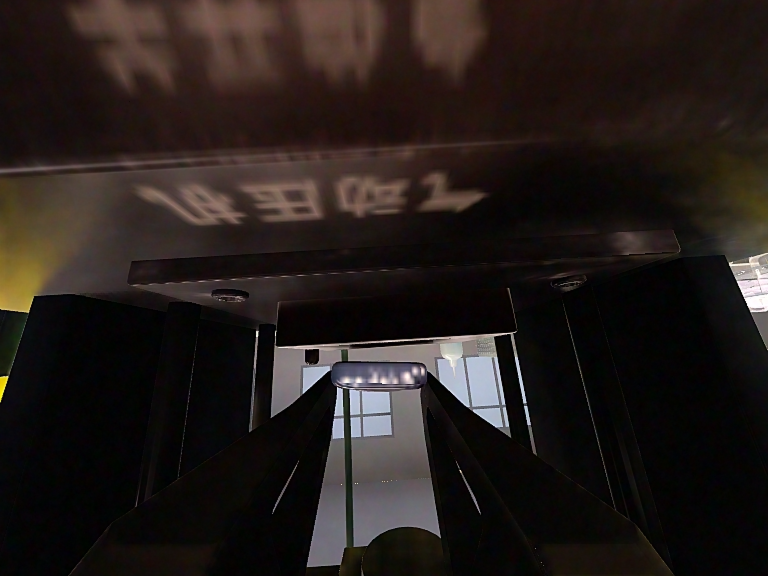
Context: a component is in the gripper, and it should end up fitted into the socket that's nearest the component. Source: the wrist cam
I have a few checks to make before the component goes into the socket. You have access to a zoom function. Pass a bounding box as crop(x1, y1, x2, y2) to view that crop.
crop(210, 220, 500, 510)
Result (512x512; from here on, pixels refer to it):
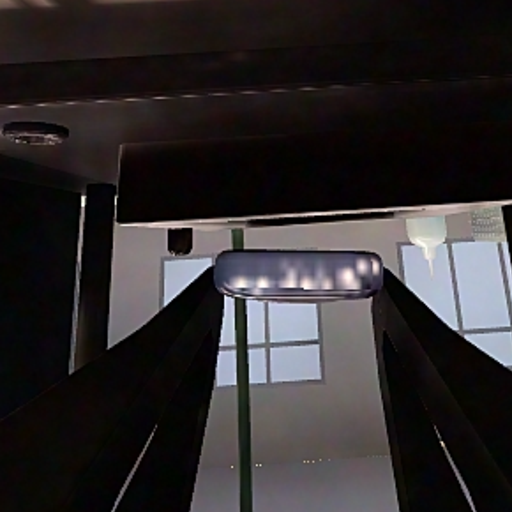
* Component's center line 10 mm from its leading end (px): (297, 294)
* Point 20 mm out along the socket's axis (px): (329, 299)
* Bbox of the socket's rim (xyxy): [214, 207, 441, 227]
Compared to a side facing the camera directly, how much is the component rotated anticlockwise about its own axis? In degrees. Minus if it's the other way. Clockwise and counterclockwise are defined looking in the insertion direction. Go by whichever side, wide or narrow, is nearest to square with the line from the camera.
-2
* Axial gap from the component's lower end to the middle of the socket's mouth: 8 mm
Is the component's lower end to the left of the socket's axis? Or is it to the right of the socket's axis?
Left
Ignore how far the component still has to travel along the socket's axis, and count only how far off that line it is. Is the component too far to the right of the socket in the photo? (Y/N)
N
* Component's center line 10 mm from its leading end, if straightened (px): (299, 294)
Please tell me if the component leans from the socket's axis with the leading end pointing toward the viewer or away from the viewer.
Away
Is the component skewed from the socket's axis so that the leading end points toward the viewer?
No
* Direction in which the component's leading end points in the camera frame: [0.01, -0.95, 0.33]
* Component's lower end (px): (297, 253)
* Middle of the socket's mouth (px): (324, 219)
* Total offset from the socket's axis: 8 mm
